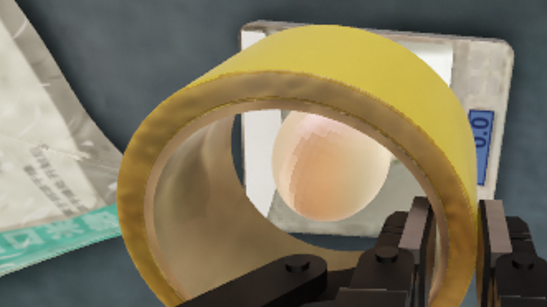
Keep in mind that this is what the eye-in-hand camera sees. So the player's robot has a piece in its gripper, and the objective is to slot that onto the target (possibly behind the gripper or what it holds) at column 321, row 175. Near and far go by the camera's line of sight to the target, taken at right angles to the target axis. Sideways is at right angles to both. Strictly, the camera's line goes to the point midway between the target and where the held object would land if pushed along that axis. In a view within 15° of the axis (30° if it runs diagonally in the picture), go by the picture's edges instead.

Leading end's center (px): (339, 162)
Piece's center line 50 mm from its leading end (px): (300, 239)
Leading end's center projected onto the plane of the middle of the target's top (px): (343, 155)
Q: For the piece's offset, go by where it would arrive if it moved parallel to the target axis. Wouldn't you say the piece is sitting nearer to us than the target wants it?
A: Yes
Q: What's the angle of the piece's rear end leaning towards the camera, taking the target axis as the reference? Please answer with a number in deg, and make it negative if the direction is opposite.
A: -7
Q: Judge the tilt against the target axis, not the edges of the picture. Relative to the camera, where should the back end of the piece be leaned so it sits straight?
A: Toward the camera
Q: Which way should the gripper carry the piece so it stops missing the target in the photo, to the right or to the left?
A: It should carry it to the left.
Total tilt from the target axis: 7°
